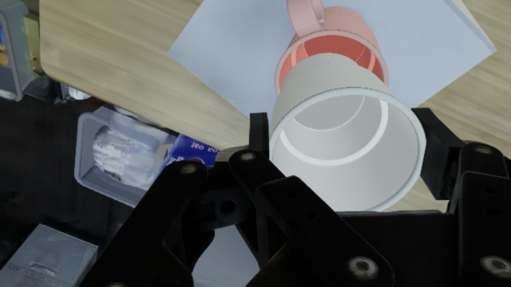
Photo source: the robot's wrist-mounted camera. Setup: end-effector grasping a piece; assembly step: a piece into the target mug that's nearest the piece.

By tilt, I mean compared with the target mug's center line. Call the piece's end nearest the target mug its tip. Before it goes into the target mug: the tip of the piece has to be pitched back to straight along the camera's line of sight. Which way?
Toward the lens

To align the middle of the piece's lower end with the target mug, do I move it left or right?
Right

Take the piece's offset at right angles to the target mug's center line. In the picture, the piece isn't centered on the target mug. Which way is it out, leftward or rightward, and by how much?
Leftward, 3 mm

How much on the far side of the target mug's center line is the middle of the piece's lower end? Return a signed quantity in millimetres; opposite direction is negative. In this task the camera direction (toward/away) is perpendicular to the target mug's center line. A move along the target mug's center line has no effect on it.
1
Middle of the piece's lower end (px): (323, 94)
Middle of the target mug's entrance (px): (329, 85)
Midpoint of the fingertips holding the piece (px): (334, 126)
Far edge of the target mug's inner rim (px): (324, 127)
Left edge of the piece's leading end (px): (280, 93)
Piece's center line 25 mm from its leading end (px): (330, 115)
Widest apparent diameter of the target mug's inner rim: 104 px
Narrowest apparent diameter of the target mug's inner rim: 91 px
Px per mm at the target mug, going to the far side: 1.6
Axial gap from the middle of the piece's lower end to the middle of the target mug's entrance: 9 mm
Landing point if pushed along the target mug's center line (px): (324, 86)
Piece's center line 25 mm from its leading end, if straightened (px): (320, 119)
